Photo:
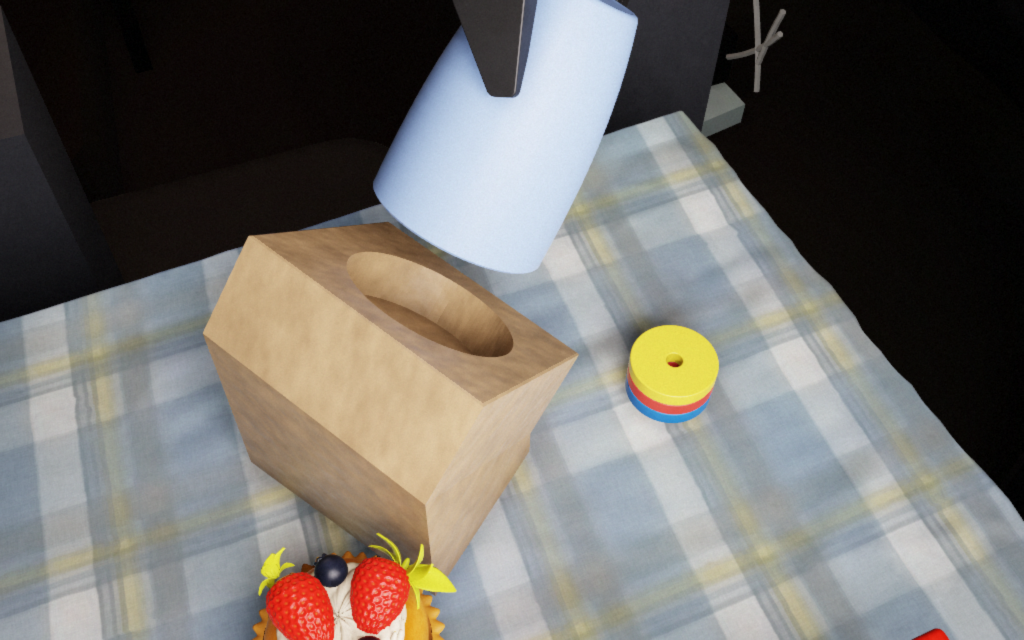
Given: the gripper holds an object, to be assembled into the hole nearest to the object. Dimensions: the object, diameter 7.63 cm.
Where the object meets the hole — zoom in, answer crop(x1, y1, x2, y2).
crop(200, 0, 710, 510)
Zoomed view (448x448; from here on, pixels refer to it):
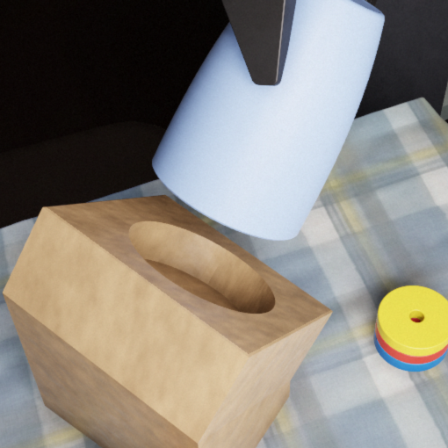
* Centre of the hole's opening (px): (203, 265)
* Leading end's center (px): (225, 196)
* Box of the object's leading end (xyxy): [150, 153, 297, 242]
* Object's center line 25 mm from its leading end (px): (249, 150)
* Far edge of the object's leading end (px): (237, 175)
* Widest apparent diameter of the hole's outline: 164 px
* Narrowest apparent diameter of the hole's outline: 55 px
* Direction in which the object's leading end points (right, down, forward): [-0.46, 0.81, 0.37]
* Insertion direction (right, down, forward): [-0.48, 0.82, 0.31]
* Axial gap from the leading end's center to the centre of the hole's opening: 32.4 mm
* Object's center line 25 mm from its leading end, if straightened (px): (250, 150)
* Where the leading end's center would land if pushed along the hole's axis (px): (194, 253)
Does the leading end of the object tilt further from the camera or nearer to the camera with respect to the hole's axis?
Further
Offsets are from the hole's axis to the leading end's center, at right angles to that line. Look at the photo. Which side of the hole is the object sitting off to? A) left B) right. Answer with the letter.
A
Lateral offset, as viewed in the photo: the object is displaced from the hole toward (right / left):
Left
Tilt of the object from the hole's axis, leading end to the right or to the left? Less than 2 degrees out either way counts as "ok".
ok
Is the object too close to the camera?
No.
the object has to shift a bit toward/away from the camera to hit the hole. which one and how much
toward, 9.1 mm
